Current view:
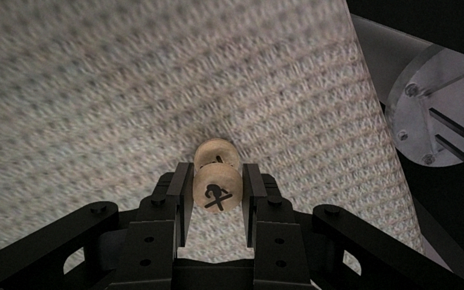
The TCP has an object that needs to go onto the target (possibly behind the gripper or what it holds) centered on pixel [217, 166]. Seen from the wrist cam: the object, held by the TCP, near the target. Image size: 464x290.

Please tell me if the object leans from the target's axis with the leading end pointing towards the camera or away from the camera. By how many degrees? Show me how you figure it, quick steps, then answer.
Leading end at [218, 181]
10 mm back along its center line: [217, 194]
If it were straight, that would be at [219, 193]
The difference has a component of 0.8 px away from the camera
At about 1.7 px/mm, that's 0.8 / 1.7 = 0.5 mm
Its tail end leans asin(0.5 / 10) = 3° that way, so its leading end points towards the camera
Answer: towards, 3°

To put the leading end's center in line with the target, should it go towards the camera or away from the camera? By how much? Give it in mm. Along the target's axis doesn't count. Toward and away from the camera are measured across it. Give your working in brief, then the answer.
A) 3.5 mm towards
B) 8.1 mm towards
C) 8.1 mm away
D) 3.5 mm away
Leading end at [218, 181], target at [217, 166]
Gap along the axis ≈ 18.8 mm
Pushed straight on, it lands at [215, 160]
Its miss has a component of 5.4 px towards the camera
Scale that way ≈ 1.55 px/mm
Offset = 5.4 / 1.55 = 3.5 mm
Answer: D

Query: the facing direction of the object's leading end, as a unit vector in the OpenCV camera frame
[-0.02, -0.54, 0.84]

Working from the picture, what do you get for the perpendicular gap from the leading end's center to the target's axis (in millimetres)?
3.5 mm
